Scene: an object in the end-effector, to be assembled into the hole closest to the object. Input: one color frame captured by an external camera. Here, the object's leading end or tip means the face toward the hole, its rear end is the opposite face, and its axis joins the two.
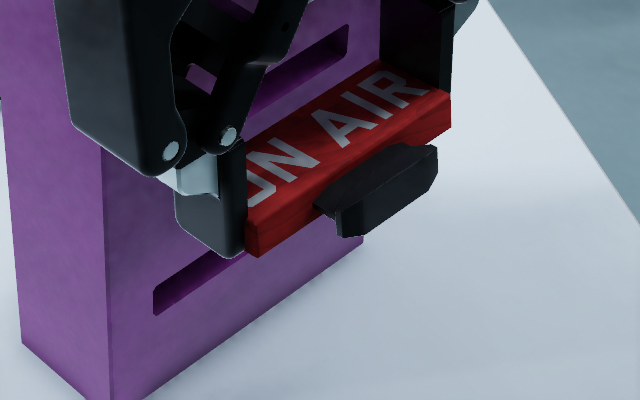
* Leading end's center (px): (283, 133)
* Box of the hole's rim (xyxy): [150, 21, 349, 179]
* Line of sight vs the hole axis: 58.7 deg
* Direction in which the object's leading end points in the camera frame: [-0.71, -0.40, 0.58]
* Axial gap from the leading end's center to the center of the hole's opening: 17 mm
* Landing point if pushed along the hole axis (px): (239, 101)
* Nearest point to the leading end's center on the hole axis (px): (296, 129)
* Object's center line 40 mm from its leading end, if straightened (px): (392, 212)
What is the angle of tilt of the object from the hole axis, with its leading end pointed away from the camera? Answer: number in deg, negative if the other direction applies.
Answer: 7.7
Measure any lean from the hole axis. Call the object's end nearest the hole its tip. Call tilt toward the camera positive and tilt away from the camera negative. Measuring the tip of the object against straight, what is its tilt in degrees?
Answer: -7.7°
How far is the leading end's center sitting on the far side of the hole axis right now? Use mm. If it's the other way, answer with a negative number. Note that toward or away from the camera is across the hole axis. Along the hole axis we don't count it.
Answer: -5
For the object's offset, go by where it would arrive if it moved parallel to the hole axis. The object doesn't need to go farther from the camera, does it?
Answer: Yes, it does.
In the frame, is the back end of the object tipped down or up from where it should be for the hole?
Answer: up
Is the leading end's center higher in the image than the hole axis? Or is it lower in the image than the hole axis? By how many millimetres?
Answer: Lower, 3 mm
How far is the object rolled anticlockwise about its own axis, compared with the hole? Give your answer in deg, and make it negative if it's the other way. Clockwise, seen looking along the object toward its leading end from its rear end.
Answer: -0.3
